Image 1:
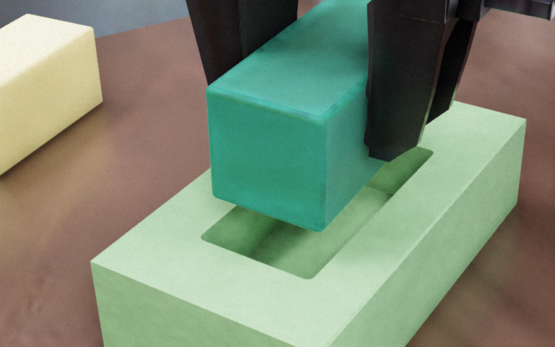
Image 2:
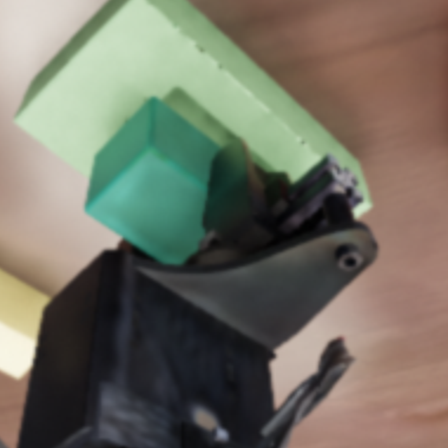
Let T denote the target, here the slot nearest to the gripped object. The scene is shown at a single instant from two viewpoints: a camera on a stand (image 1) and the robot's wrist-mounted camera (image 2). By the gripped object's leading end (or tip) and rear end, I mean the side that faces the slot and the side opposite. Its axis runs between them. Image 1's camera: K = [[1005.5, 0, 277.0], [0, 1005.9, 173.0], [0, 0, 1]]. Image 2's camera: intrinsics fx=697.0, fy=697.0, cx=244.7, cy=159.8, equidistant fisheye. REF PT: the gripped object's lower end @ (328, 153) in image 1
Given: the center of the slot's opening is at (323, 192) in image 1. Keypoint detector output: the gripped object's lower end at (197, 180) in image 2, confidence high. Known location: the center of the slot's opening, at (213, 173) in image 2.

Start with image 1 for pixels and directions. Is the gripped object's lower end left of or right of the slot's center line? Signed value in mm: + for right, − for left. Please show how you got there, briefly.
Leading end at (328, 153), slot at (323, 192)
Gap along the axis ≈ 7.5 mm
Pushed straight in, it lands at (328, 179)
Its miss has a component of 4.9 px right
Scale that way ≈ 4.1 px/mm
Offset = 4.9 / 4.1 = 1.2 mm
Answer: 1.2

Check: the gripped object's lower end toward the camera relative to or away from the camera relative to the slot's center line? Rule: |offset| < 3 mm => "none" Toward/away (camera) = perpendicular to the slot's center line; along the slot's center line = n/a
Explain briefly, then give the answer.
Image 1: leading end at (328, 153), slot at (323, 192)
Image 2: leading end at (197, 180), slot at (213, 173)
Let g be the gap along the axis, d the offset away from image 1's camera, and s the offset to the right in image 1
s ≈ 1.2 mm
In image 1 it looks 9.5 mm out along the axis: 0.83 g + 0.55 d = 9.5
In image 2 it looks -5.3 mm across the axis (right is positive): -0.96 d + 0.27 s = -5.3
Solving: g = 7.6 mm, d = 5.9 mm
Answer: away

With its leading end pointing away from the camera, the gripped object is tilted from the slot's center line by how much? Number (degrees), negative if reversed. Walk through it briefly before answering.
If it were straight, the gripped object would be seen about 59° from end-on
It's seen about 58° from end-on
Its rear end leans 59 - 58 = 1° toward the camera, so its leading end points away from the camera
Answer: 1

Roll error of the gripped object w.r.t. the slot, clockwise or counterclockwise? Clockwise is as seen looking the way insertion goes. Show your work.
Across its leading end, its midline runs from (276, 138) to (382, 169)
Matched to the slot, that would run from (278, 137) to (381, 170)
So it's rolled about 2° counterclockwise
Answer: counterclockwise

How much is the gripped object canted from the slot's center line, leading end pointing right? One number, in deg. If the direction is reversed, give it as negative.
-1
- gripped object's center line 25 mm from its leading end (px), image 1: (330, 60)
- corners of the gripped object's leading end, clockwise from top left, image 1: (208, 198), (333, 87), (433, 113), (321, 236)
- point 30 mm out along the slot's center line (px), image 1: (322, 81)
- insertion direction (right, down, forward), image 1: [0.03, 0.84, 0.54]
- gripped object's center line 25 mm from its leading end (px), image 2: (198, 230)
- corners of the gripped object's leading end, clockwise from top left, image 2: (153, 92), (296, 203), (235, 254), (92, 155)
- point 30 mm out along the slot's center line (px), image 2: (215, 232)
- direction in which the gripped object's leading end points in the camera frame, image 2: [-0.07, -0.55, 0.83]
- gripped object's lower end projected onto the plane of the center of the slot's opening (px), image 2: (197, 166)
